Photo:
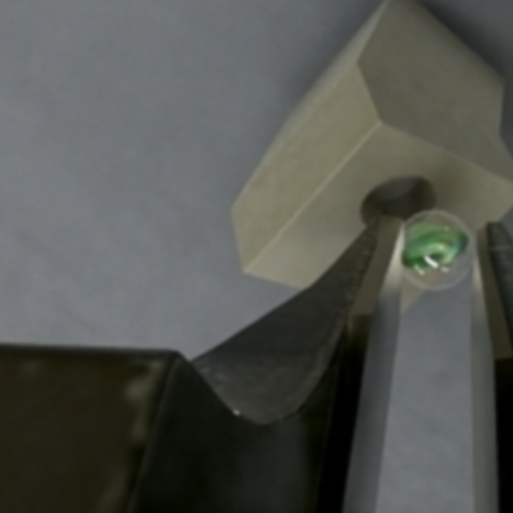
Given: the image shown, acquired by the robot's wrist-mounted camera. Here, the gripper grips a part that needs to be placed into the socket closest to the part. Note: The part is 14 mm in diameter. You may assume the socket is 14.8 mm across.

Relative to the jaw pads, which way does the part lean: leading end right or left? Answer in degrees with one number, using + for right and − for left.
-20
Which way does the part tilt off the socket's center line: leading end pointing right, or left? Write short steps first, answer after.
Leading end at (423, 217)
10 mm back along its center line: (439, 264)
If it were straight, that would be at (440, 258)
The difference has a component of 2.9 px left
At about 5.75 px/mm, that's 2.9 / 5.75 = 0.5 mm
Its tail end leans asin(0.5 / 10) = 3° that way, so its leading end points right
=> Right
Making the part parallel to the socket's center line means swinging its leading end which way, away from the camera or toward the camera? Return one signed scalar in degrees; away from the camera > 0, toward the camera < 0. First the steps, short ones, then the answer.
Leading end at (423, 217)
10 mm back along its center line: (439, 264)
If it were straight, that would be at (440, 258)
The difference has a component of 5.5 px away from the camera
At about 3.42 px/mm, that's 5.5 / 3.42 = 1.6 mm
Its tail end leans asin(1.6 / 10) = 9° that way, so its leading end points toward the camera
=> 9
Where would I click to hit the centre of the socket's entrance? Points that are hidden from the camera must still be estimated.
(398, 204)
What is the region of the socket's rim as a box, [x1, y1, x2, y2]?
[359, 175, 436, 232]
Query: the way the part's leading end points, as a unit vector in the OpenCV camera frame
[-0.28, -0.77, 0.58]
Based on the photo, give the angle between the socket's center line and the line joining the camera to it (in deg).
49°
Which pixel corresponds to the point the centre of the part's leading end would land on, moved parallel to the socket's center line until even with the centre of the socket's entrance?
(416, 199)
